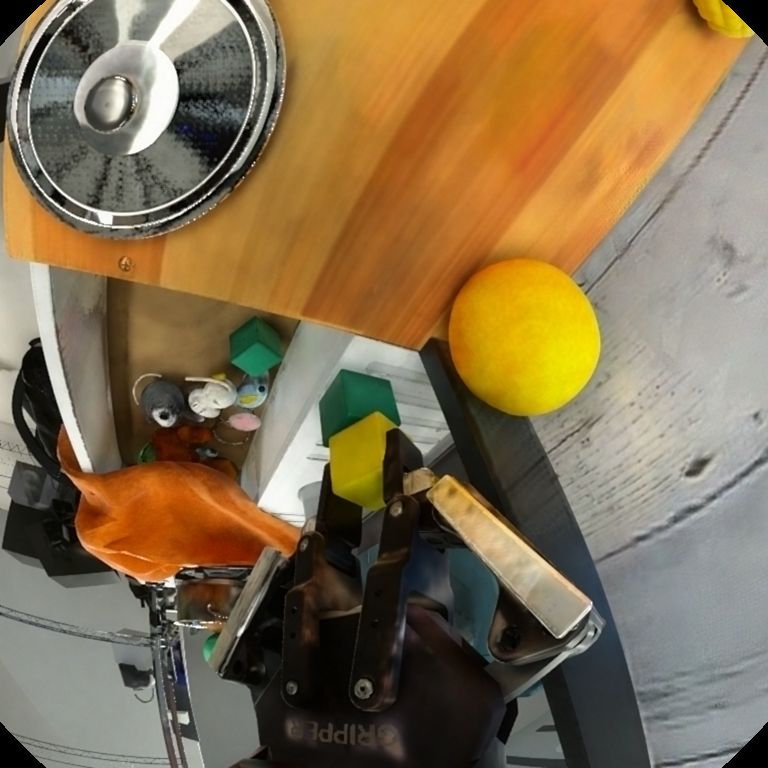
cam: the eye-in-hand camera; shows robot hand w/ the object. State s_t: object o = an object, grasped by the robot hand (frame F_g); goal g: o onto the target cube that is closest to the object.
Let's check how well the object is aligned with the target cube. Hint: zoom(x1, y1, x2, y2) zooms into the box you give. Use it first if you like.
zoom(290, 360, 440, 510)
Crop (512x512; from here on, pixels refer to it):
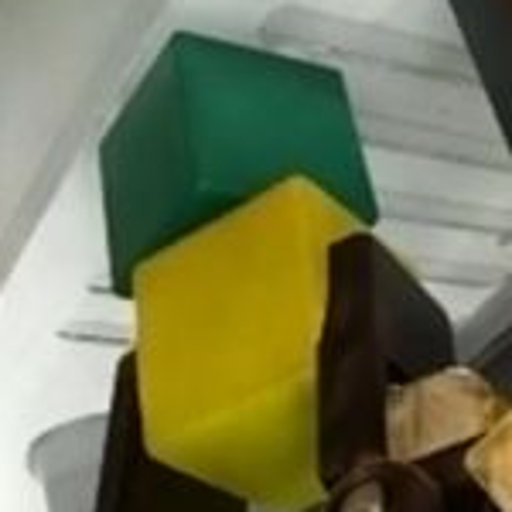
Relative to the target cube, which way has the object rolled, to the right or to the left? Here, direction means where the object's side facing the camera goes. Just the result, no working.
Right
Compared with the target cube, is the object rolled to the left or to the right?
Right
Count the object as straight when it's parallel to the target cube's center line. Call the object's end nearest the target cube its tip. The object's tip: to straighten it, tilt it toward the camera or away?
Toward, by 4.9°.
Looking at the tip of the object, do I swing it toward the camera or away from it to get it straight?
Toward
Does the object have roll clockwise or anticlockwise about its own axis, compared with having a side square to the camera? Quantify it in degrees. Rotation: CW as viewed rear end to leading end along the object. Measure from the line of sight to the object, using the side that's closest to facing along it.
Anticlockwise, 32.3°
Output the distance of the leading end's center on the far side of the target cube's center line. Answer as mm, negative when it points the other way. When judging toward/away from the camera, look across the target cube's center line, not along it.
-2.8
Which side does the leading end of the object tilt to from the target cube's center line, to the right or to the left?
Right
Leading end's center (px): (277, 265)
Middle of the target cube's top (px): (246, 263)
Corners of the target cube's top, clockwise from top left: (201, 189), (387, 220), (284, 324), (111, 304)
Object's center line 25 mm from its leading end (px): (300, 423)
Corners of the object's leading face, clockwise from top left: (126, 264), (298, 166), (421, 264), (260, 345)
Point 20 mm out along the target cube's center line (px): (272, 389)
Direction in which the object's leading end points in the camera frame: [-0.14, -0.71, 0.69]
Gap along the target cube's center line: 2.9 mm
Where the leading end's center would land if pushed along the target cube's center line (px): (273, 247)
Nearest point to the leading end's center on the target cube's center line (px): (250, 281)
